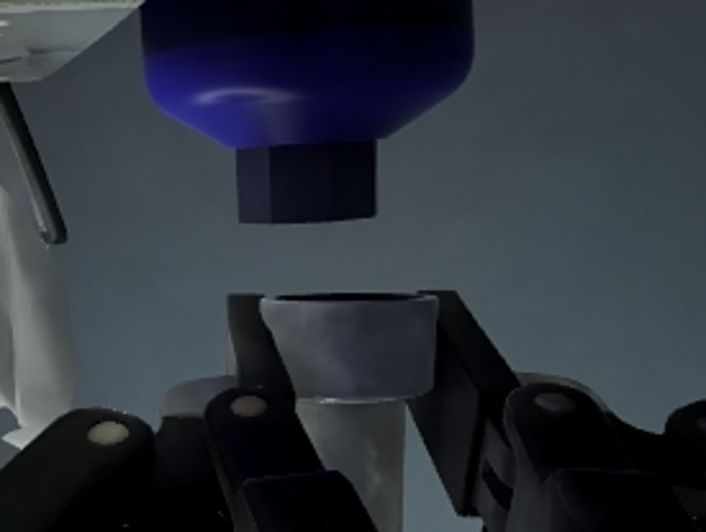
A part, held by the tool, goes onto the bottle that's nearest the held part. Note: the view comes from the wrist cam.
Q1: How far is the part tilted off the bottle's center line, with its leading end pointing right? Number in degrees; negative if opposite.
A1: 1
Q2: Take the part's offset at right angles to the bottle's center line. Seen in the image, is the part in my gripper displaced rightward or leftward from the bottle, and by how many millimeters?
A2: Rightward, 5.9 mm
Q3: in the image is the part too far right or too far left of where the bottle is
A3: too far right
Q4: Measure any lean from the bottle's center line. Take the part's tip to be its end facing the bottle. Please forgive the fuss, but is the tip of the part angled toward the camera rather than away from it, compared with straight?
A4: No
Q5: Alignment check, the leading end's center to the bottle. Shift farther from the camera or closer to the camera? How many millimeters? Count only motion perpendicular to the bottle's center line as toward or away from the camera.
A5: Can't tell exactly from this view: somewhere between 17.0 mm closer and 7.0 mm farther. I'd look again from closer, or from another side.
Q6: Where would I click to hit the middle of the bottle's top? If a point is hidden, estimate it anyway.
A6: (309, 218)
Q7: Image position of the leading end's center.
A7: (347, 297)
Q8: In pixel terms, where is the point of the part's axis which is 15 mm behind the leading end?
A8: (347, 387)
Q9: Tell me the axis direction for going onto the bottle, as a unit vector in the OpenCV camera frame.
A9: [-0.06, -0.98, -0.21]
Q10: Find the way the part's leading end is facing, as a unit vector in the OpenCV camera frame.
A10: [-0.02, -0.99, -0.12]
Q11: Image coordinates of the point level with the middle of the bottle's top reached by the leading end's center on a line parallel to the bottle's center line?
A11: (346, 216)
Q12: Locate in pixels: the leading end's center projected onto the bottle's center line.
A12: (311, 298)
